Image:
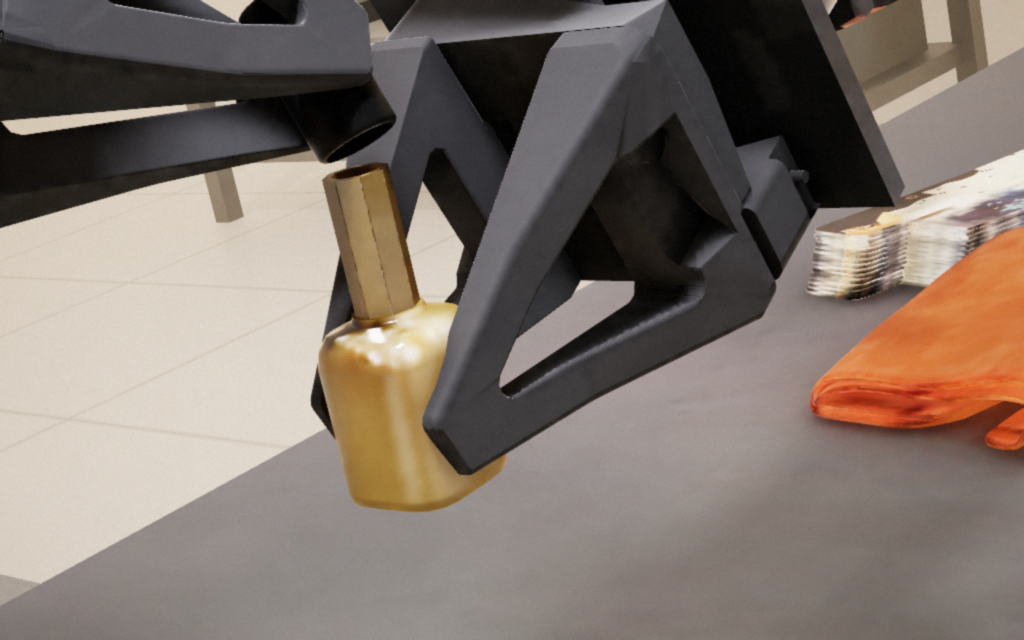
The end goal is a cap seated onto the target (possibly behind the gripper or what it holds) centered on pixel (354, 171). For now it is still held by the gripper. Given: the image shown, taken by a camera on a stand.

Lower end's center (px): [359, 142]
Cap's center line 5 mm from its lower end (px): [345, 118]
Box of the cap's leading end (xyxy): [320, 118, 398, 166]
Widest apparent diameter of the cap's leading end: 90 px
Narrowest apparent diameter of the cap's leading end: 16 px
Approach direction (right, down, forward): [0.20, 0.94, 0.28]
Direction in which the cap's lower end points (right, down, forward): [0.51, 0.86, -0.06]
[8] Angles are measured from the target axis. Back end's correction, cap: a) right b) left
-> a
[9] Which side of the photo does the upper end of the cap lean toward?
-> The left.
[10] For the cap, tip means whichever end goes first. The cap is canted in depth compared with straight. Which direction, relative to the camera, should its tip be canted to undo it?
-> Away from the camera
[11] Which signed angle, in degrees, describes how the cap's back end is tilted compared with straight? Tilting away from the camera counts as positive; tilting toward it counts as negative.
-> +21°
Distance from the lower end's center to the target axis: 2.0 mm
